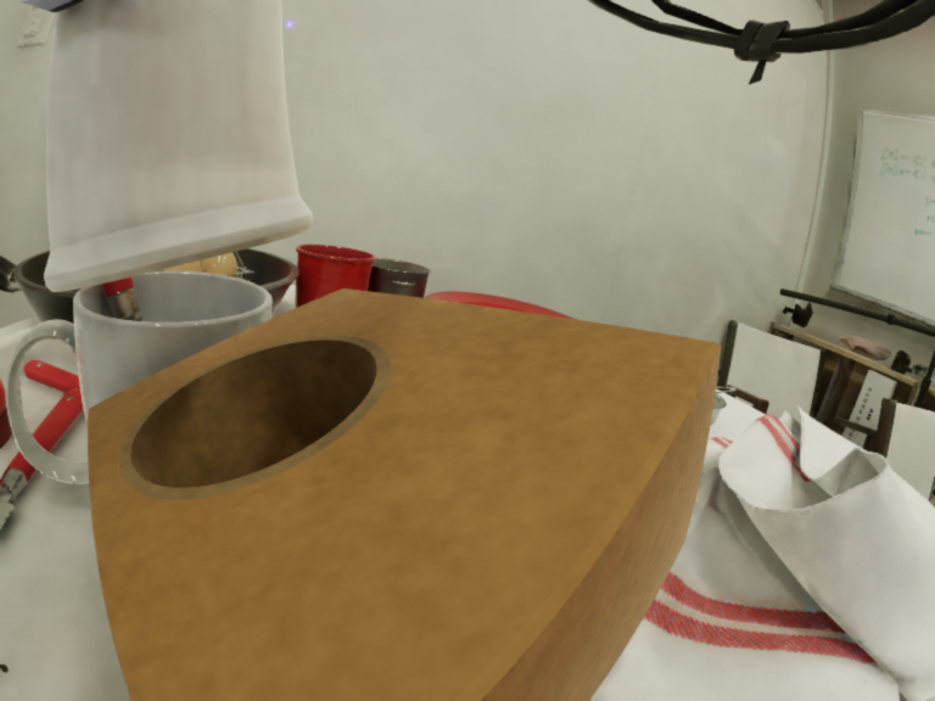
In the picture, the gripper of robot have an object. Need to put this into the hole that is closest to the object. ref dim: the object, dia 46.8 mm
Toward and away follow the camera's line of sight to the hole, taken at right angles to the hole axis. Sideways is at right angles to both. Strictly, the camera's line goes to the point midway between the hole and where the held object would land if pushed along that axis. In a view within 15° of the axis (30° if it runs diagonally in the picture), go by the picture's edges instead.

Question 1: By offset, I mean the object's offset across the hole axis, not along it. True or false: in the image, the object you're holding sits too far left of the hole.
True
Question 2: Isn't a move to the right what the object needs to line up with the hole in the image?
Yes
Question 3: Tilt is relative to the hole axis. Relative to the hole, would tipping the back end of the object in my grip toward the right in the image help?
No
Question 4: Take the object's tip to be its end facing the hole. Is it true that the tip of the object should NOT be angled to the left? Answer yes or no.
yes
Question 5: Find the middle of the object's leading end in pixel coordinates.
[178, 250]
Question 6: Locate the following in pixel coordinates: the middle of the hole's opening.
[247, 398]
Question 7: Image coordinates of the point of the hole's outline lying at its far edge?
[231, 361]
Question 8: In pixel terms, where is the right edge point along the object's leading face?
[307, 225]
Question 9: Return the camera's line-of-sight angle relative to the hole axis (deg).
68°
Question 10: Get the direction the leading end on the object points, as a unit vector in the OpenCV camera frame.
[0.04, 0.92, 0.38]
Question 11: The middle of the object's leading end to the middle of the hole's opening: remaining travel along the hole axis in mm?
28 mm
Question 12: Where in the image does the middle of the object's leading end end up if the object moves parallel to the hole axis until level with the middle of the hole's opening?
[232, 402]
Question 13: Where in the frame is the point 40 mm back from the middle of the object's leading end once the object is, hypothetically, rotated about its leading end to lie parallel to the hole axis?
[140, 29]
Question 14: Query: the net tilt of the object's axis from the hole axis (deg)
7°
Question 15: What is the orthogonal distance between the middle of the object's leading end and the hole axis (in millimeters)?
3 mm
